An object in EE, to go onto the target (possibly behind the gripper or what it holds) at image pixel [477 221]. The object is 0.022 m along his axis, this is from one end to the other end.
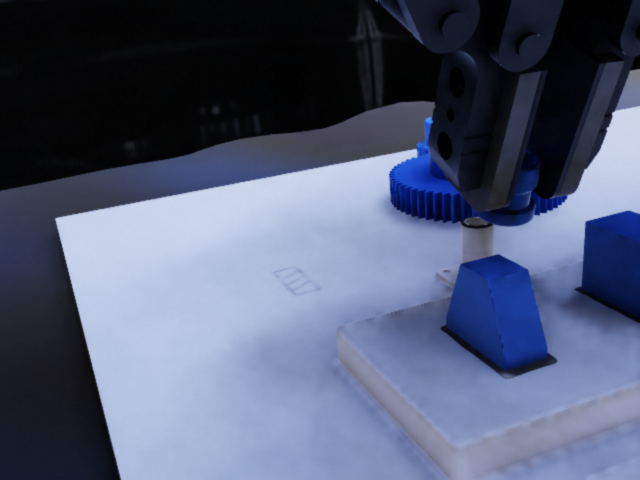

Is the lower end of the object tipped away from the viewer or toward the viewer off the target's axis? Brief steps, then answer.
Lower end at (503, 212)
10 mm back along its center line: (509, 177)
If it were straight, that would be at (503, 174)
The difference has a component of 2.1 px toward the viewer
At about 1.14 px/mm, that's 2.1 / 1.14 = 1.8 mm
Its rear end leans asin(1.8 / 10) = 10° that way, so its lower end points away from the viewer
So: Away
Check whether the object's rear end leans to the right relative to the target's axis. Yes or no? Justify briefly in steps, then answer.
Lower end at (503, 212)
10 mm back along its center line: (509, 177)
If it were straight, that would be at (503, 174)
The difference has a component of 5.7 px to the right
At about 4.22 px/mm, that's 5.7 / 4.22 = 1.4 mm
Its rear end leans asin(1.4 / 10) = 8° that way, so its lower end points to the left
So: Yes
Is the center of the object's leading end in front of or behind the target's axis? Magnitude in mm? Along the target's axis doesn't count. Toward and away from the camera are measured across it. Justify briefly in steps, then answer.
Lower end at (503, 212), target at (477, 221)
Gap along the axis ≈ 4.1 mm
Pushed straight on, it lands at (503, 228)
Its miss has a component of 7.7 px toward the viewer
Scale that way ≈ 1.31 px/mm
Offset = 7.7 / 1.31 = 5.9 mm
So: In front, 5.9 mm
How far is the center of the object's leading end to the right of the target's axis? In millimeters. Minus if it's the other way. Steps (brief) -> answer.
Lower end at (503, 212), target at (477, 221)
Gap along the axis ≈ 4.1 mm
Pushed straight on, it lands at (503, 228)
Its miss has a component of 25.9 px to the right
Scale that way ≈ 4.0 px/mm
Offset = 25.9 / 4.0 = 6.5 mm
So: 6.5
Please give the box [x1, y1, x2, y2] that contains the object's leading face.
[473, 198, 533, 228]
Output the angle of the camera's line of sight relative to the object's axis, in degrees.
61°
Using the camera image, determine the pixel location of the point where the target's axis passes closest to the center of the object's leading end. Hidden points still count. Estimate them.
(477, 206)
